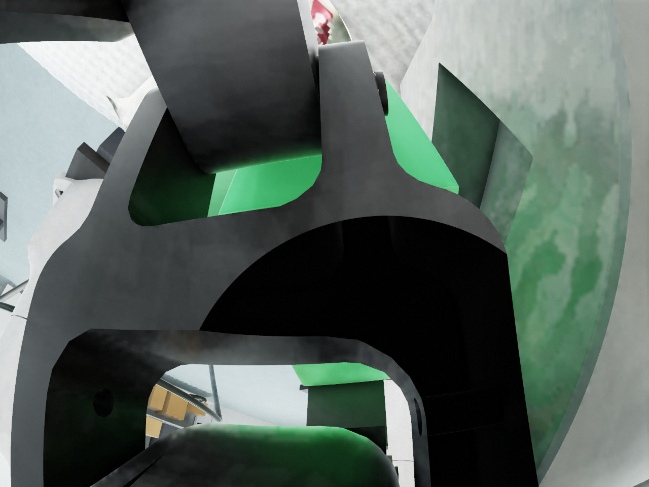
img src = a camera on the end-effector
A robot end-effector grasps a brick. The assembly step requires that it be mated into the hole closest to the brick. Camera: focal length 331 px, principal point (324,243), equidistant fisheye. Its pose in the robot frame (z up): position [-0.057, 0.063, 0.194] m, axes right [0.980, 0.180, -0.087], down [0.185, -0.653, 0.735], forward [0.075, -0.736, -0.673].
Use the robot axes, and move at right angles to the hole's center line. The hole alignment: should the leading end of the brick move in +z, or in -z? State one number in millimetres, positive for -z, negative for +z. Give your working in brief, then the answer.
Move down in the image ≈ -2.9 mm, along [0.18, -0.71, 0.68]
Move away from the camera ≈ -5.0 mm, along [0.16, -0.66, -0.74]
z: -2.9 × 0.68 + -5.0 × -0.74 = 1.7 mm
Final answer: -1.7
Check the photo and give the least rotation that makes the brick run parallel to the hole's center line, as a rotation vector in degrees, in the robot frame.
[1, -6, -6]
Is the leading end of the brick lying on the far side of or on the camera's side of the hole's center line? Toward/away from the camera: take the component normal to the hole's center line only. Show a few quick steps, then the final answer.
Leading end at (414,222), hole at (449,212)
Gap along the axis ≈ 8.5 mm
Pushed straight in, it lands at (444,223)
Its miss has a component of 4.7 px away from the camera
Scale that way ≈ 0.93 px/mm
Offset = 4.7 / 0.93 = 5.1 mm
Final answer: far side
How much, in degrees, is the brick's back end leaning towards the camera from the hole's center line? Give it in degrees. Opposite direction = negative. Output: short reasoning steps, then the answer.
If it were straight, the brick would be seen about 81° from end-on
It's seen about 80° from end-on
Its back end leans 81 - 80 = 1° towards the camera, so its leading end points away from the camera
Final answer: 1
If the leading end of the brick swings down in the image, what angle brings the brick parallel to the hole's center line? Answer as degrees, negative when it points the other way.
8
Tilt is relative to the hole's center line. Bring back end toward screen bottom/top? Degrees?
Toward screen top, 8°
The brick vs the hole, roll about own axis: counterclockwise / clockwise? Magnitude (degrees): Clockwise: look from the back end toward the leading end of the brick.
clockwise, 1°
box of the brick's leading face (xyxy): [389, 80, 459, 373]
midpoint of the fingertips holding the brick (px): (331,238)
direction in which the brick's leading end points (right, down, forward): [0.99, -0.12, -0.10]
